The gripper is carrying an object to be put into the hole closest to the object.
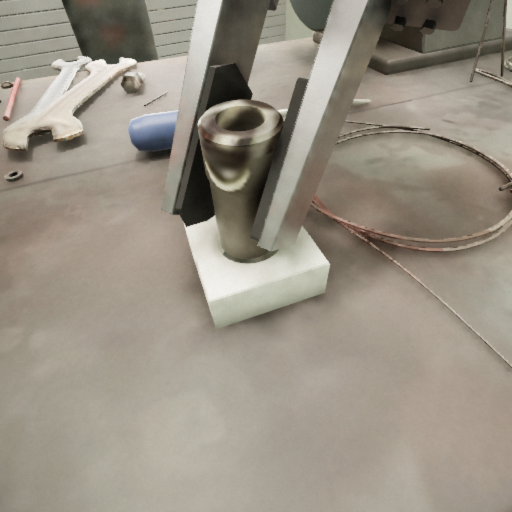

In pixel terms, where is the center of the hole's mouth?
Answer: (249, 239)
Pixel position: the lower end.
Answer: (247, 236)
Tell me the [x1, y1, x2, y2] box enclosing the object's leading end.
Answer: [219, 217, 276, 259]
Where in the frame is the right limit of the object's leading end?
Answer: (276, 234)
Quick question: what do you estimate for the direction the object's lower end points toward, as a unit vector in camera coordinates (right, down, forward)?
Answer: [0.03, 0.63, 0.78]
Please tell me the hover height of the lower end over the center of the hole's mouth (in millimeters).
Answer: 1 mm
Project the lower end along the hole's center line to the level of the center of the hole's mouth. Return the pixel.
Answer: (248, 239)
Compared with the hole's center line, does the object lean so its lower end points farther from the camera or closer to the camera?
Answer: Farther
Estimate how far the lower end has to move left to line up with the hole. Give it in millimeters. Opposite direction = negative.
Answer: 0
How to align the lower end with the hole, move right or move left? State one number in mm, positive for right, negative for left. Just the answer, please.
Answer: 0
